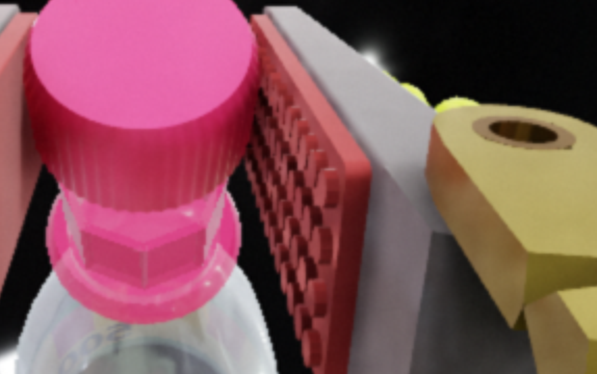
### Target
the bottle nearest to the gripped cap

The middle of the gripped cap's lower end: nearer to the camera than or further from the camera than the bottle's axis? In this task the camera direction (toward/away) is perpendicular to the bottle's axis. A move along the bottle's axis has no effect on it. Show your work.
Bottom at (141, 119), bottle at (143, 175)
Gap along the axis ≈ 8.8 mm
Pushed straight on, it lands at (142, 155)
Its miss has a component of 20.4 px further from the camera
Scale that way ≈ 5.58 px/mm
Offset = 20.4 / 5.58 = 3.7 mm
Final answer: further
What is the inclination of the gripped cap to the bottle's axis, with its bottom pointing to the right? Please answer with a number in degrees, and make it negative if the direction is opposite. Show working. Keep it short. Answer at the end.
Bottom at (141, 119)
10 mm back along its center line: (141, 72)
If it were straight, that would be at (141, 72)
The difference has a component of 0.7 px to the right
At about 7.75 px/mm, that's 0.7 / 7.75 = 0.1 mm
Its rear end leans asin(0.1 / 10) = 1° that way, so its bottom points to the left
Final answer: -1
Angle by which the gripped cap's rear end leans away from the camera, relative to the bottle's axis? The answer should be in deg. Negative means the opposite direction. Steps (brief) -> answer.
Bottom at (141, 119)
10 mm back along its center line: (141, 72)
If it were straight, that would be at (141, 72)
The difference has a component of 0.4 px nearer to the camera
At about 5.86 px/mm, that's 0.4 / 5.86 = 0.1 mm
Its rear end leans asin(0.1 / 10) = 1° that way, so its bottom points further from the camera
Final answer: -1
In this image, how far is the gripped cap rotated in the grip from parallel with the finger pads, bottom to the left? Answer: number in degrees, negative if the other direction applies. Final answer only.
0
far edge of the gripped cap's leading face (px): (140, 39)
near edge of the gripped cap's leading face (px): (143, 213)
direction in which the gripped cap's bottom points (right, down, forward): [-0.03, 0.57, 0.82]
